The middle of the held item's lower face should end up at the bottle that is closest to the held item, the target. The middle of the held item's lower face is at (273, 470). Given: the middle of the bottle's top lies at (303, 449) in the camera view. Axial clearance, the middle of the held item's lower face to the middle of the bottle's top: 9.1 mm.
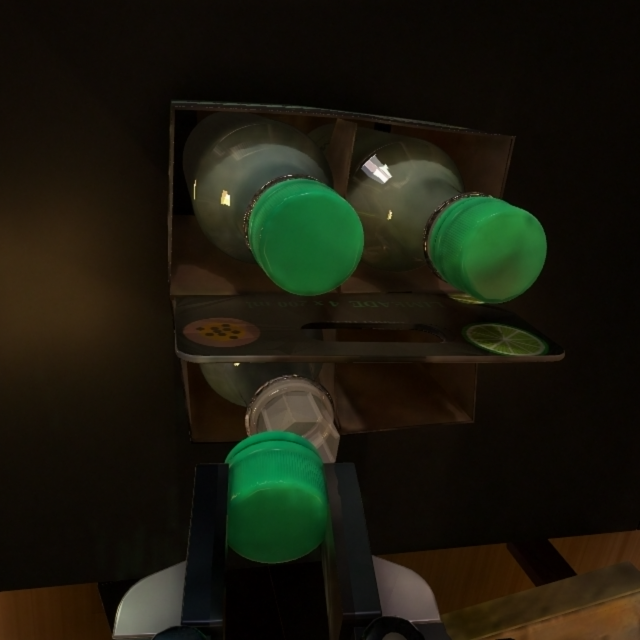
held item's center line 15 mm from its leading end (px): (276, 515)
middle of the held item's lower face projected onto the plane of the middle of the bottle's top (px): (267, 450)
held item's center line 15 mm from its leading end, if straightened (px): (284, 509)

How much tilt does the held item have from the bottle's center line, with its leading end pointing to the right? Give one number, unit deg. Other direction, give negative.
8.5

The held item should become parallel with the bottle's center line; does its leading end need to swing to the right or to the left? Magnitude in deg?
left, 8.5°

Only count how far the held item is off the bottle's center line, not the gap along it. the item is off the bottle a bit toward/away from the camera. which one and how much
toward, 3.8 mm

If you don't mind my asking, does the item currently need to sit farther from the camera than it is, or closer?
farther

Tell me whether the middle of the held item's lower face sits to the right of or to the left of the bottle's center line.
left

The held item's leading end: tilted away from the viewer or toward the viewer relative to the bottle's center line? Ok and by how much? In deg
toward, 3.4°

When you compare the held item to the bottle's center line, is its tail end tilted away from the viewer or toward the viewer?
away
